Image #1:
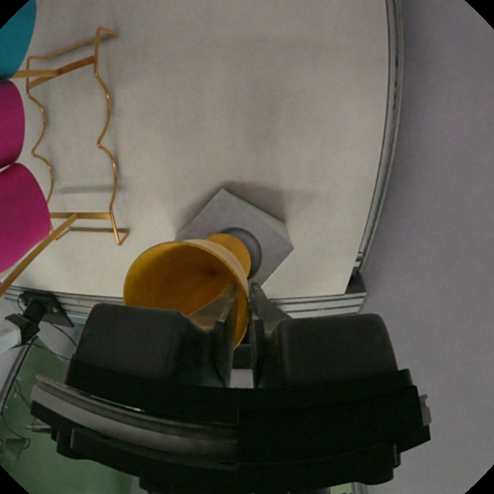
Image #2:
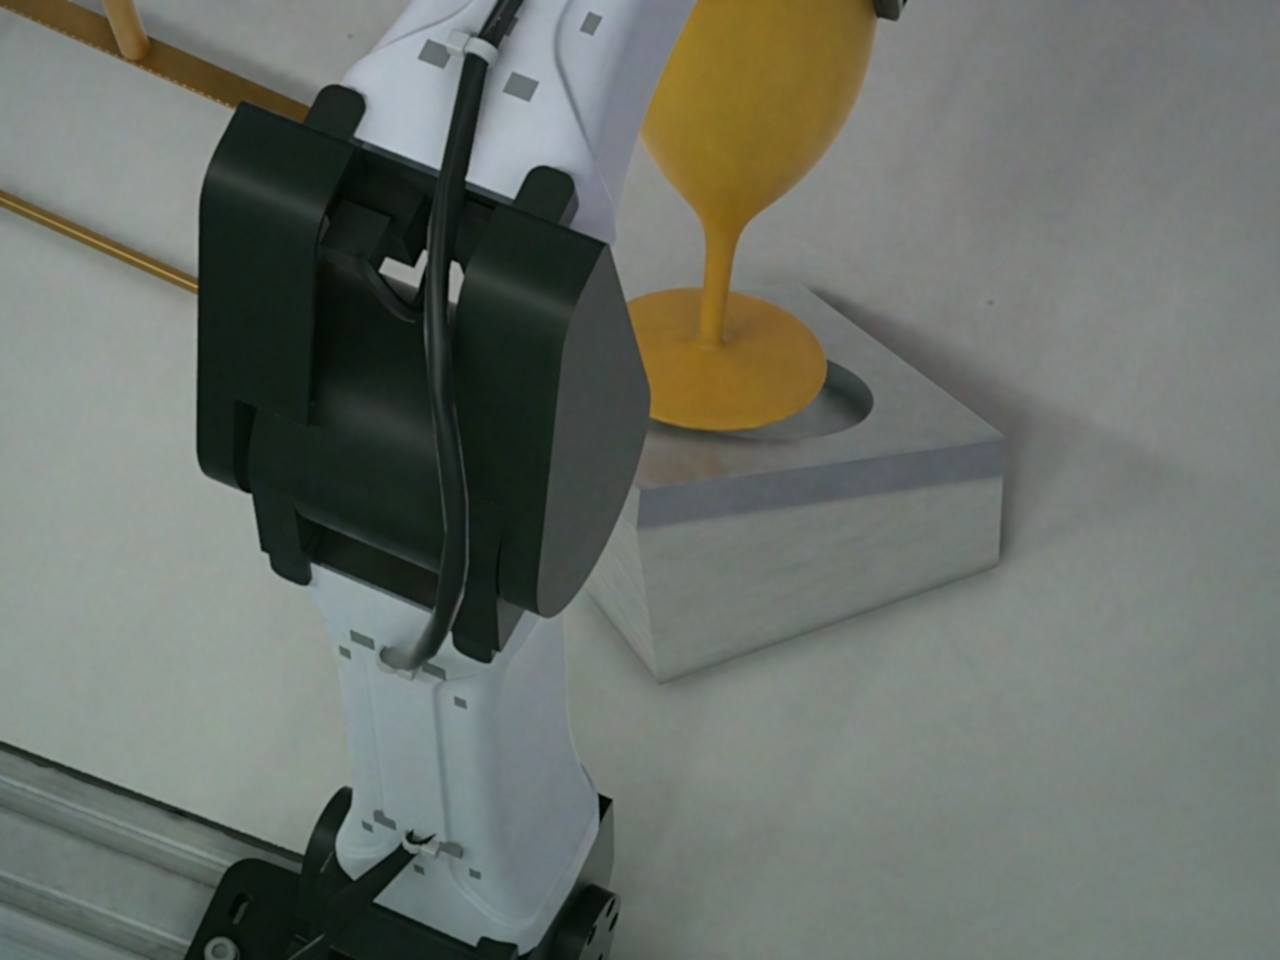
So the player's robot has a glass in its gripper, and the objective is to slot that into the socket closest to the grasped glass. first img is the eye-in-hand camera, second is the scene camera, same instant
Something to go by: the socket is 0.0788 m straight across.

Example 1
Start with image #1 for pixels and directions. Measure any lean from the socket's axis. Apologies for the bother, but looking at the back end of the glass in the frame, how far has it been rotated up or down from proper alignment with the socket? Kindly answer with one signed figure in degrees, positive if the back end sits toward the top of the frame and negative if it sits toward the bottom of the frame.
-13°
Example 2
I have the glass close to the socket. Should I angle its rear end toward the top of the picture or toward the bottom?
Top
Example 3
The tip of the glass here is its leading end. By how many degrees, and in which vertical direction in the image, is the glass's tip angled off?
13° up
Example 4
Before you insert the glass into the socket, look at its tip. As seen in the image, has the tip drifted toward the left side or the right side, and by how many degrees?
The left side, 4 degrees
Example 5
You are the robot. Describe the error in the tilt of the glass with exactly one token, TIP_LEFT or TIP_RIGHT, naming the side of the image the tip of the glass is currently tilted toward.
TIP_LEFT
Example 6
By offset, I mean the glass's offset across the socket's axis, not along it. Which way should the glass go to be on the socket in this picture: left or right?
right
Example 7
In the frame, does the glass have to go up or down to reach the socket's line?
It has to go up in the frame.
